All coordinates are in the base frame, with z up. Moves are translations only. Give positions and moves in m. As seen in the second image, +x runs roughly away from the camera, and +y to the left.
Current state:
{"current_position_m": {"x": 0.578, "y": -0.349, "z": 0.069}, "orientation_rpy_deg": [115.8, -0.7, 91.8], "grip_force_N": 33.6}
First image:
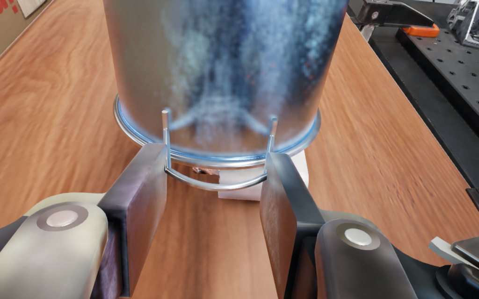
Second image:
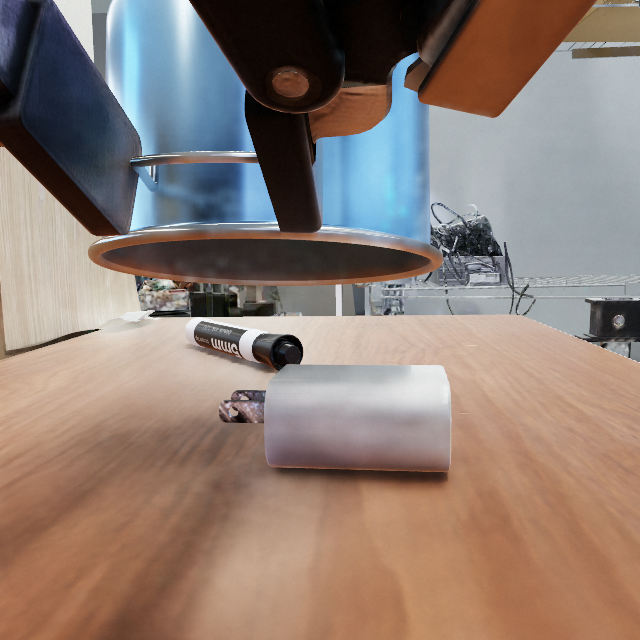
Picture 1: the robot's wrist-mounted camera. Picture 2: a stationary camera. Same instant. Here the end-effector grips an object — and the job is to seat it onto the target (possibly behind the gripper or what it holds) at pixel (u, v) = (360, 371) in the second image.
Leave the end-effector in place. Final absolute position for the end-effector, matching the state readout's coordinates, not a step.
{"x": 0.578, "y": -0.349, "z": 0.069}
